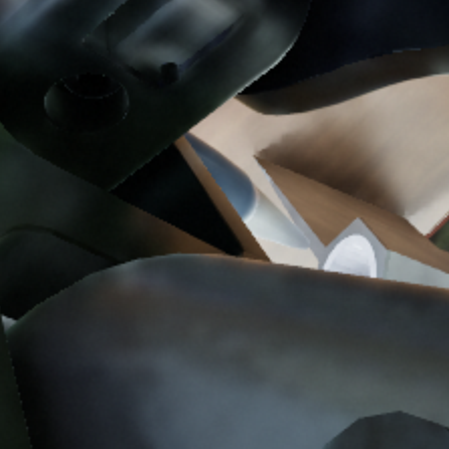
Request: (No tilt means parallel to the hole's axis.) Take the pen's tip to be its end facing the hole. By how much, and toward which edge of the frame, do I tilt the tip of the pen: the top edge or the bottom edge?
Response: 7° toward the top edge
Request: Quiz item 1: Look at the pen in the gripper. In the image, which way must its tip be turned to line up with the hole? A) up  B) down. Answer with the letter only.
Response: A
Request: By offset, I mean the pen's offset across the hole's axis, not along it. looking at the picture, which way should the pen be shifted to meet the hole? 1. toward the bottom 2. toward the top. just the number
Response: 1
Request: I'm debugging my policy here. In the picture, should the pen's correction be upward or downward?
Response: Downward
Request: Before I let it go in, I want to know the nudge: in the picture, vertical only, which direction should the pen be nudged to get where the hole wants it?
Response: Down
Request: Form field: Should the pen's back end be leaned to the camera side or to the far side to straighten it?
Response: The back end should be leaned 15° to the far side.
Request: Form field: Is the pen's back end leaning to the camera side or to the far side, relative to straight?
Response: The back end leans 15° to the camera side.
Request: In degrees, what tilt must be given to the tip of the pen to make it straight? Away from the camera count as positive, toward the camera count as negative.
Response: -15°
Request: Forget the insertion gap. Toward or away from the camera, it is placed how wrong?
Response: Too far away from the camera
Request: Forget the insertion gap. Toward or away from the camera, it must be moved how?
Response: Toward the camera
